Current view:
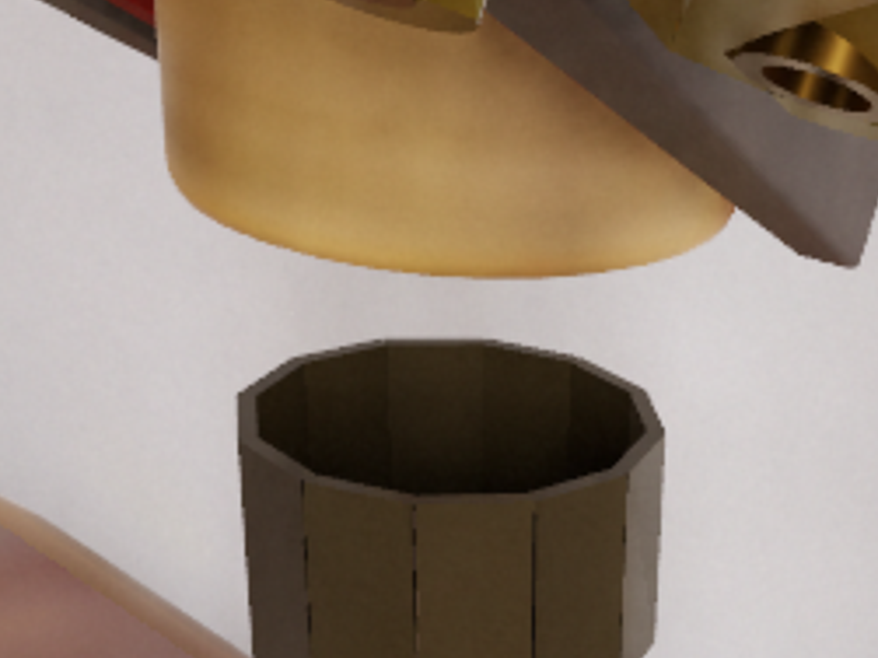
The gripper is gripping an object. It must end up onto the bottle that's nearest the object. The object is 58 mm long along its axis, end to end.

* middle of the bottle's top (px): [451, 413]
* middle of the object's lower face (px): [460, 191]
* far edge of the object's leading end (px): [459, 116]
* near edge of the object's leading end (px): [461, 287]
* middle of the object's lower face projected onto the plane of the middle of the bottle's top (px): [462, 448]
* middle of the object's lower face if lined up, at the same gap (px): [449, 163]
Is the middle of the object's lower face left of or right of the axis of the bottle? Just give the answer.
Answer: right
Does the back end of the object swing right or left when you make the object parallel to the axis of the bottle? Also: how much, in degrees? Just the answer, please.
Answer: left, 1°
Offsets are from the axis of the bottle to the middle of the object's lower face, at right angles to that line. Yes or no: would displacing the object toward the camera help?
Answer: No
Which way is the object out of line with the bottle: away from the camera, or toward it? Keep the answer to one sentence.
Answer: It is out of line toward the camera.
